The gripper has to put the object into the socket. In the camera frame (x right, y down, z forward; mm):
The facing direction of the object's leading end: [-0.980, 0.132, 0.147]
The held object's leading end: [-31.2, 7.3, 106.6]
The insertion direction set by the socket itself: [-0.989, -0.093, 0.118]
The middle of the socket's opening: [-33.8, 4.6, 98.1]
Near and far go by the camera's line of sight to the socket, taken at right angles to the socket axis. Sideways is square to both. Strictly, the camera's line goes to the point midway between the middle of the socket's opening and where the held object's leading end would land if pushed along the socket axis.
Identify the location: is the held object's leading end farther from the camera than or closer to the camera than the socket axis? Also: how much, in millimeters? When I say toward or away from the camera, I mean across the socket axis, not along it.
Farther, 9 mm

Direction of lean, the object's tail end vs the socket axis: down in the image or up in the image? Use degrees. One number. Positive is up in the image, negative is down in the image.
13

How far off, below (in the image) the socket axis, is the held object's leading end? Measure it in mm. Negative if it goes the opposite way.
2

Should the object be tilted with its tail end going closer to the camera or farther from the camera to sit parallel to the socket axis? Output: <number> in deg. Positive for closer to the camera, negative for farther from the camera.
-3
